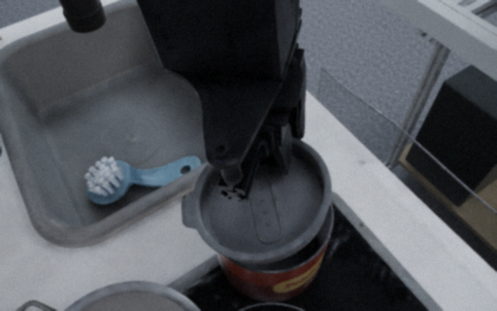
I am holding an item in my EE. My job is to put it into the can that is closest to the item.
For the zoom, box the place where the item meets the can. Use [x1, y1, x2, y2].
[100, 71, 340, 311]
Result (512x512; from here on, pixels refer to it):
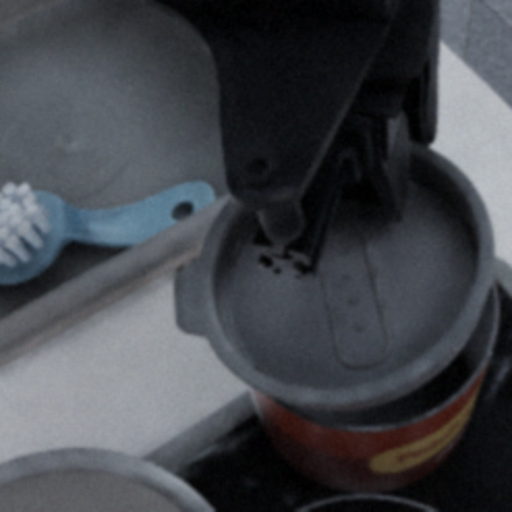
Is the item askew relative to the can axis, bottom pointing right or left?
right
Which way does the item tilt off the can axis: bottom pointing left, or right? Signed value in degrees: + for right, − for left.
13
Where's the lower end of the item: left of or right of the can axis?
left
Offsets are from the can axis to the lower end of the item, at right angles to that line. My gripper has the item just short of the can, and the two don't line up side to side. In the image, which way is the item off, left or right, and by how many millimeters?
Left, 2.9 mm
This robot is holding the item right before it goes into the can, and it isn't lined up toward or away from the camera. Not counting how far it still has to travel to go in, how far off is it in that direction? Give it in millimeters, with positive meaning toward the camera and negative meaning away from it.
+2.9 mm
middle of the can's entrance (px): (362, 297)
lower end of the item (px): (349, 277)
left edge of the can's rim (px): (232, 299)
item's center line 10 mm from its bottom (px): (338, 255)
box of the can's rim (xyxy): [233, 190, 494, 425]
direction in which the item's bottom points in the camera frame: [0.27, 0.57, 0.78]
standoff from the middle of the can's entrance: 15.6 mm
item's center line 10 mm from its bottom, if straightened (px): (349, 255)
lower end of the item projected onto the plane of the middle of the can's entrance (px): (350, 308)
